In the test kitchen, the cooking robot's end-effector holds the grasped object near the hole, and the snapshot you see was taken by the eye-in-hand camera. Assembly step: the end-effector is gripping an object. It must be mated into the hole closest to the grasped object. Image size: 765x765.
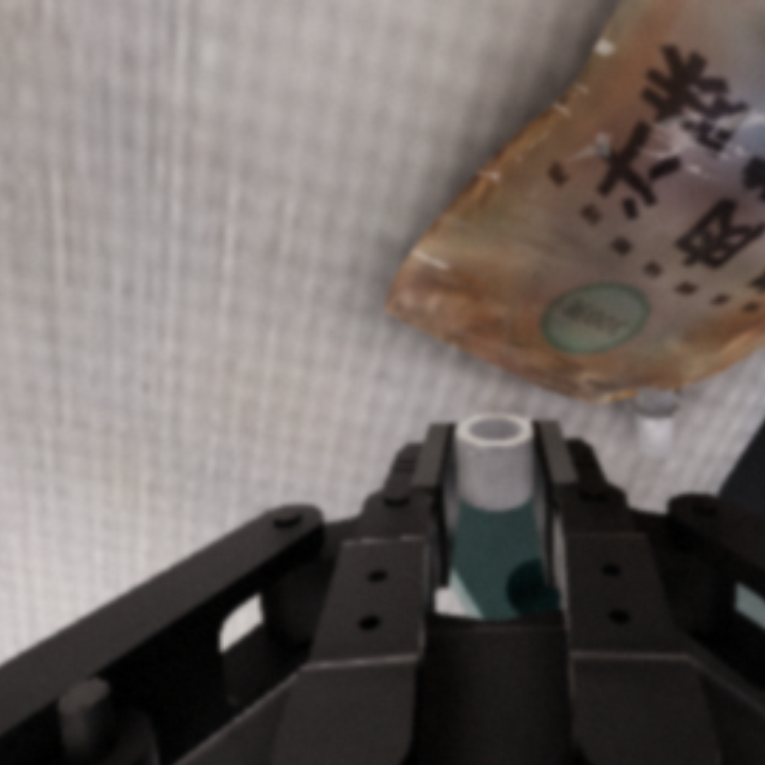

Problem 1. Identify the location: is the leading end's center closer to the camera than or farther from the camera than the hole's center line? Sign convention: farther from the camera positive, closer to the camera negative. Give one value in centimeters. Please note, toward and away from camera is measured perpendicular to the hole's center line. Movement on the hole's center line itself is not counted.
-0.37
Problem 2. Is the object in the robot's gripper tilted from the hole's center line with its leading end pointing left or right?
Left
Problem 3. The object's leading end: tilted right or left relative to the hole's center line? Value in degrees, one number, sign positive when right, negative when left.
-7.9
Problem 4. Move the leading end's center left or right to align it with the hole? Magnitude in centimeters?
0.82 cm right
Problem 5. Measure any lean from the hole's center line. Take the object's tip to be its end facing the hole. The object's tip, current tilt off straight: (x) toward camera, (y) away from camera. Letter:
x
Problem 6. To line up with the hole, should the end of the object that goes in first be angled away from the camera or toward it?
away
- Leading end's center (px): (495, 491)
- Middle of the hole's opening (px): (540, 587)
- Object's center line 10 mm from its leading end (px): (495, 454)
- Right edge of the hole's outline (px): (575, 582)
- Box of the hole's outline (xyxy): [506, 558, 576, 619]
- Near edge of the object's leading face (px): (498, 511)
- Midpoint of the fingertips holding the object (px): (495, 469)
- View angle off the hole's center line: 38.3 deg
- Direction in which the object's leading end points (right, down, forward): [0.00, 0.98, 0.21]
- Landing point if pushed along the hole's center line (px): (513, 603)
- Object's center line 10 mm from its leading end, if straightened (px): (490, 460)
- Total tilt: 16.4 deg
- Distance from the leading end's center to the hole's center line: 0.90 cm
